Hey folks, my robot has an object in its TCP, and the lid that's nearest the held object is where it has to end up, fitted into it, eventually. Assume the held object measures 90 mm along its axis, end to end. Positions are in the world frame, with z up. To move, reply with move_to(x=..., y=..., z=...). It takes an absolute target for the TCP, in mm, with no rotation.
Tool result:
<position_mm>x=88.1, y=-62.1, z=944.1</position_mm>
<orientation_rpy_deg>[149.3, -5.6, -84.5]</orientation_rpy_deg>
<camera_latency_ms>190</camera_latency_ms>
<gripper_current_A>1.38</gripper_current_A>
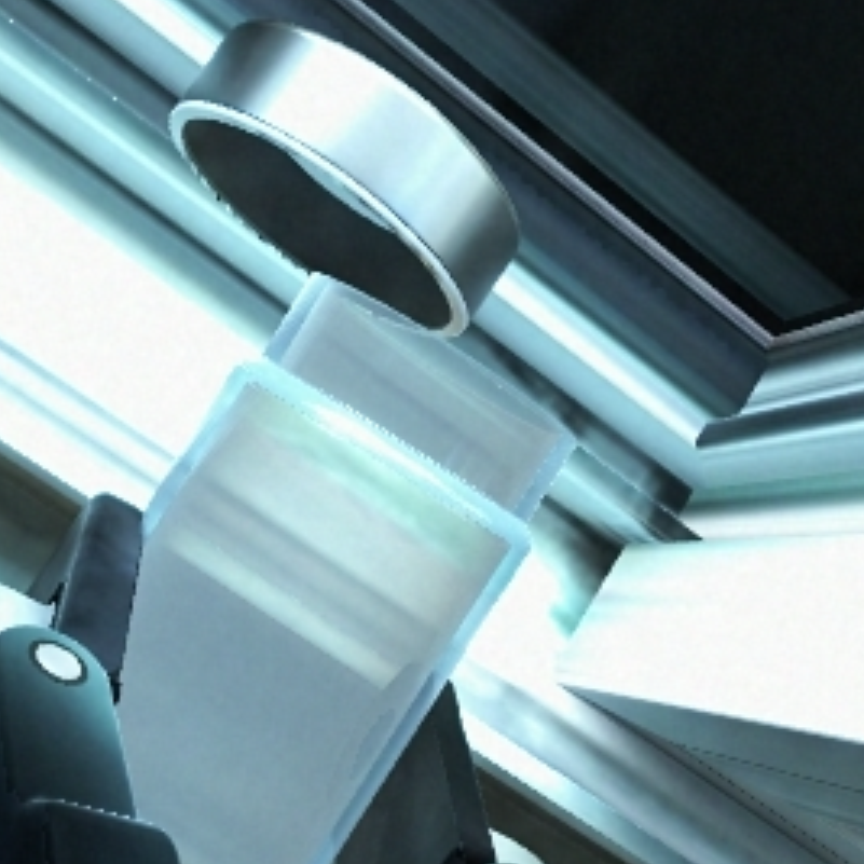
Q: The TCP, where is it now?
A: x=88.1, y=-62.1, z=944.1
